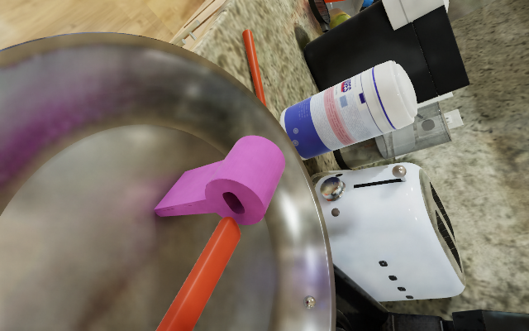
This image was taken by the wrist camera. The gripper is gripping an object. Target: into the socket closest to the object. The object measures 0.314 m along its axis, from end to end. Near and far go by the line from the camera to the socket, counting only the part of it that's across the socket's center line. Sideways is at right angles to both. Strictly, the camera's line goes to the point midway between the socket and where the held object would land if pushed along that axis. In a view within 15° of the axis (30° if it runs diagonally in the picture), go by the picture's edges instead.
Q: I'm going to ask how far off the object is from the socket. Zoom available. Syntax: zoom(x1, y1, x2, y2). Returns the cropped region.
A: zoom(140, 160, 300, 320)
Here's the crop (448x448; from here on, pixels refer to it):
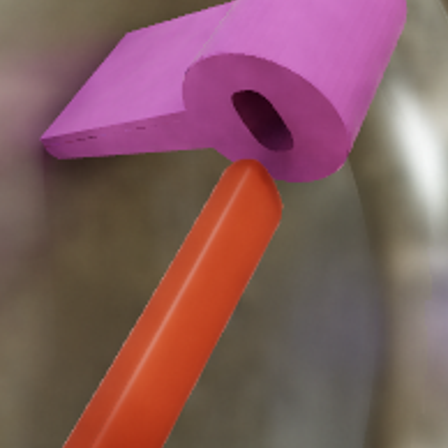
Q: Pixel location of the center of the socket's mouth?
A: (263, 121)
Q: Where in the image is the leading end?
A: (263, 176)
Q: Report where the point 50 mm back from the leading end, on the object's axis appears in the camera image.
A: (145, 390)
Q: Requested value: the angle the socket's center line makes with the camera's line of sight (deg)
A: 54°
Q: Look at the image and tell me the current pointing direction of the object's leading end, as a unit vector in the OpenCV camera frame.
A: [0.30, -0.54, 0.79]
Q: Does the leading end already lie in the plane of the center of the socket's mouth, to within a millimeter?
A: No
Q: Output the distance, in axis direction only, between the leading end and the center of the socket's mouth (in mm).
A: 7.2 mm
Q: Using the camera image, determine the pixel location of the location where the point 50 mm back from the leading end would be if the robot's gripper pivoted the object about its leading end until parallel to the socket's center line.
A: (144, 404)
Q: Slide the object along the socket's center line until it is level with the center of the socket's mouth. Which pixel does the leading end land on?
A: (276, 151)
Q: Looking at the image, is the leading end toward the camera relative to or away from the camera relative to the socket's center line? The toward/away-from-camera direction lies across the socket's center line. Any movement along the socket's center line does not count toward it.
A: Away
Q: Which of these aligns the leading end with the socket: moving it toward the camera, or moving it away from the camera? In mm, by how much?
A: Toward, 7.4 mm
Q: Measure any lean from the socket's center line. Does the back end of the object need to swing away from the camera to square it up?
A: Yes
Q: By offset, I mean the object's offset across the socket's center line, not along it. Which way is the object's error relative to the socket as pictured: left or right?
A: Right
